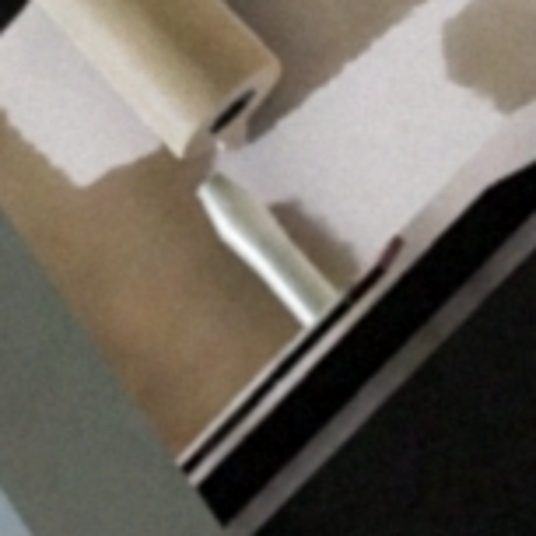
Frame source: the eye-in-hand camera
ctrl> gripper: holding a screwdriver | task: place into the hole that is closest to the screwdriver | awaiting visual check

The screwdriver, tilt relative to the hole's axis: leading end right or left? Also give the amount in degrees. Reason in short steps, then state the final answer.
Leading end at (209, 182)
10 mm back along its center line: (274, 256)
If it were straight, that would be at (275, 255)
The difference has a component of 1.0 px left
At about 10.02 px/mm, that's 1.0 / 10.02 = 0.1 mm
Its tail end leans asin(0.1 / 10) = 1° that way, so its leading end points right
Answer: Right, 1°

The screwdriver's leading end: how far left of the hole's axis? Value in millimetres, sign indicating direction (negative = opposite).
+6.7

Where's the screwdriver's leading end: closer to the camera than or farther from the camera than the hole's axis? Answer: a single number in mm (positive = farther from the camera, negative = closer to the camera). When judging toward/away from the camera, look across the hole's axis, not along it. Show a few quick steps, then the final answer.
Leading end at (209, 182), hole at (232, 111)
Gap along the axis ≈ 2.5 mm
Pushed straight in, it lands at (193, 164)
Its miss has a component of 10.6 px farther from the camera
Scale that way ≈ 2.03 px/mm
Offset = 10.6 / 2.03 = 5.2 mm
Answer: +5.2
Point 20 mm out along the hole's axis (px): (372, 261)
